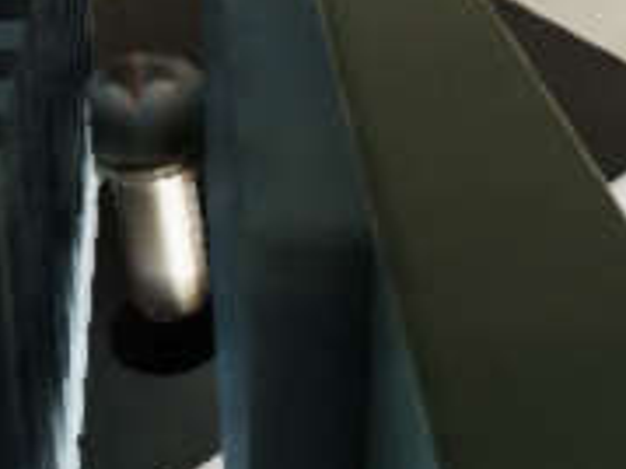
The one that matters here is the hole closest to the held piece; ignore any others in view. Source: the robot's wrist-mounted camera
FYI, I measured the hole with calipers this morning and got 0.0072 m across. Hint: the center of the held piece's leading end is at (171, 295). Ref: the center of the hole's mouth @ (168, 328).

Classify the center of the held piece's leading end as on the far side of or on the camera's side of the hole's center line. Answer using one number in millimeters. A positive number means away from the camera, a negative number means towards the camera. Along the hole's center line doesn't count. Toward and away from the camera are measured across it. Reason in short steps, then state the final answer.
Leading end at (171, 295), hole at (168, 328)
Gap along the axis ≈ 0.6 mm
Pushed straight in, it lands at (173, 303)
Its miss has a component of 24.3 px away from the camera
Scale that way ≈ 12.29 px/mm
Offset = 24.3 / 12.29 = 2.0 mm
=> 2.0

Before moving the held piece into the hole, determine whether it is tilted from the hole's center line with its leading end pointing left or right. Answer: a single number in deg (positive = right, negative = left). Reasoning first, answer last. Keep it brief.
Leading end at (171, 295)
10 mm back along its center line: (150, 166)
If it were straight, that would be at (149, 168)
The difference has a component of 1.9 px right
At about 18.13 px/mm, that's 1.9 / 18.13 = 0.1 mm
Its rear end leans asin(0.1 / 10) = 1° that way, so its leading end points left
=> -1

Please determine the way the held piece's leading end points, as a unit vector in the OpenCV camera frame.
[0.09, 0.80, 0.59]

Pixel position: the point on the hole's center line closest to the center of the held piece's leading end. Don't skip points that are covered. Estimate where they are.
(167, 321)
